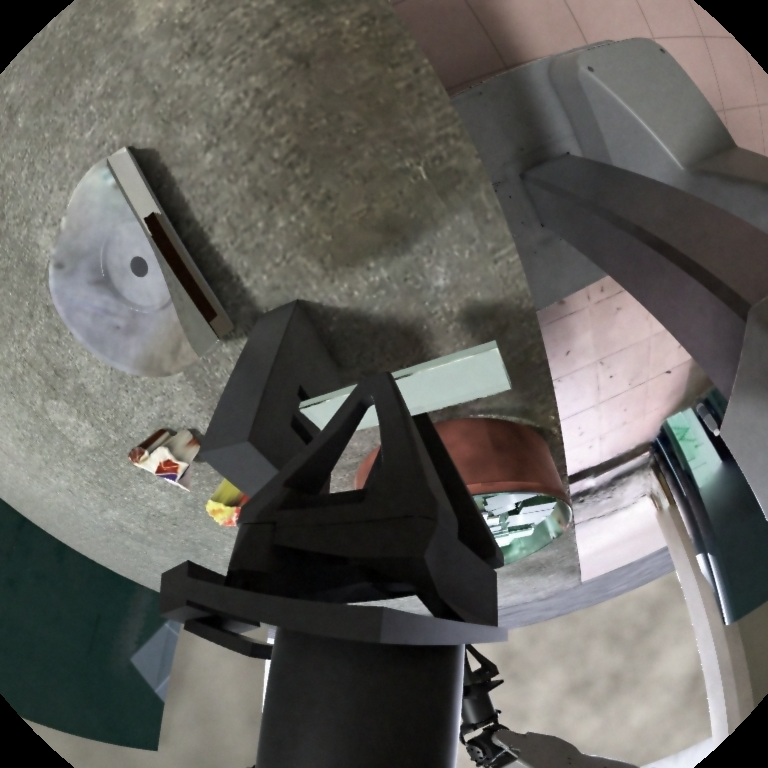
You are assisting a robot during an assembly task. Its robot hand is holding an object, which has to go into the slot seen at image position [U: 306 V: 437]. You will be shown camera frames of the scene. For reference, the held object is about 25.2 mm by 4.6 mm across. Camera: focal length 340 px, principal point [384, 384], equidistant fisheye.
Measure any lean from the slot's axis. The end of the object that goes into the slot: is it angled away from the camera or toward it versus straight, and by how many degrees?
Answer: Away from the camera, 12°

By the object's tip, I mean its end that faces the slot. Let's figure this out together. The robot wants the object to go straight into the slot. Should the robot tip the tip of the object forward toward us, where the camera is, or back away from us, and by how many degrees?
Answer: Forward toward us, 12 degrees.

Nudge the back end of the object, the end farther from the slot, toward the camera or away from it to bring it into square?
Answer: Away from it

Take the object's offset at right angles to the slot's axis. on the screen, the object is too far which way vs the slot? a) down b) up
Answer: b

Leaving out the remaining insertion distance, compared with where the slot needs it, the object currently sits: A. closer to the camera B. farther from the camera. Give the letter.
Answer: B

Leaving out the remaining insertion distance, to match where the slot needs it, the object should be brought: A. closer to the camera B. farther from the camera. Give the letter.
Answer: A
